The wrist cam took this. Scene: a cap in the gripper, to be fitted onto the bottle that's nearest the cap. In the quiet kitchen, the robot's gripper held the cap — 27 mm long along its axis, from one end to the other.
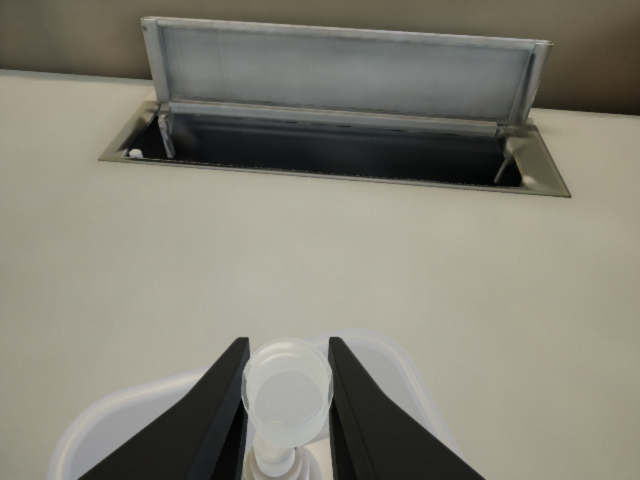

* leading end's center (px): (289, 405)
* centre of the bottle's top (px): (273, 440)
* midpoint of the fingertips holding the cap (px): (289, 354)
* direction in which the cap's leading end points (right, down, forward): [-0.05, 0.53, 0.85]
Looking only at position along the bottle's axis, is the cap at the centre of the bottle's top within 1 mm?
no
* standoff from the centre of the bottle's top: 29 mm
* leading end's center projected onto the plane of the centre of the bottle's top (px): (291, 444)
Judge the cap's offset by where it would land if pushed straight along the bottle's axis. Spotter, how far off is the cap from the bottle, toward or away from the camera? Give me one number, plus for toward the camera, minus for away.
+2 mm
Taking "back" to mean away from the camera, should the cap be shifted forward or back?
back
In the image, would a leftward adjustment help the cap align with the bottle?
Yes
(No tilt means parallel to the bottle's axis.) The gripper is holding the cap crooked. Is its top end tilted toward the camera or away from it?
toward
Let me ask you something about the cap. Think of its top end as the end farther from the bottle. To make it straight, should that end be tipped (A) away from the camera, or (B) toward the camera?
A
